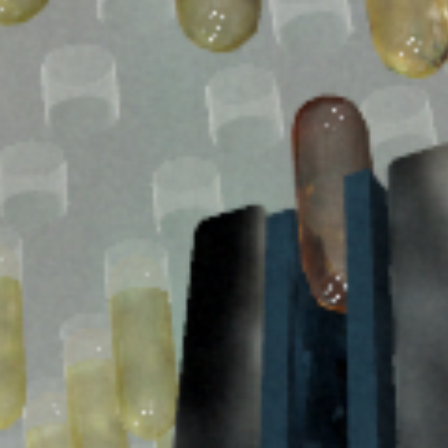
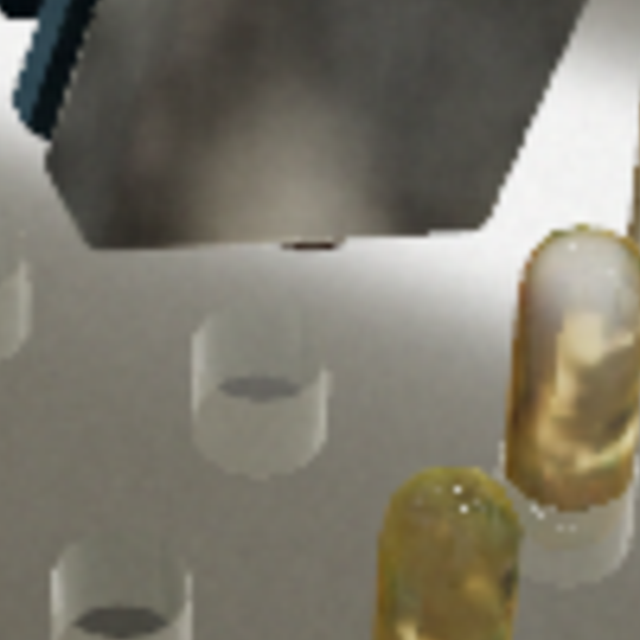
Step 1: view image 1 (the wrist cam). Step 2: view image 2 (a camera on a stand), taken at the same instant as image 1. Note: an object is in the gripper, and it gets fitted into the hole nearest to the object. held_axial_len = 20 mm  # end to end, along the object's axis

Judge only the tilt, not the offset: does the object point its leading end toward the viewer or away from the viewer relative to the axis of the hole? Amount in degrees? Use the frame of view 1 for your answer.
8° away
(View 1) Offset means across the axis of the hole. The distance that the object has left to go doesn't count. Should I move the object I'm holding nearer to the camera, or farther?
I should move it farther.
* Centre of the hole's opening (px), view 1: x=313, y=34
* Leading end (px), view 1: x=326, y=103
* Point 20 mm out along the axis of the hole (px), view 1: x=349, y=244
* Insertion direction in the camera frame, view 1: [-0.11, -0.79, 0.60]
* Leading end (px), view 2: x=298, y=233
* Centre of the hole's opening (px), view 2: x=261, y=349
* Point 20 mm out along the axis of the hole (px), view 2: x=271, y=48
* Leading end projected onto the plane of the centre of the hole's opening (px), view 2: x=293, y=349
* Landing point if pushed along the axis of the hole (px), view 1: x=312, y=23
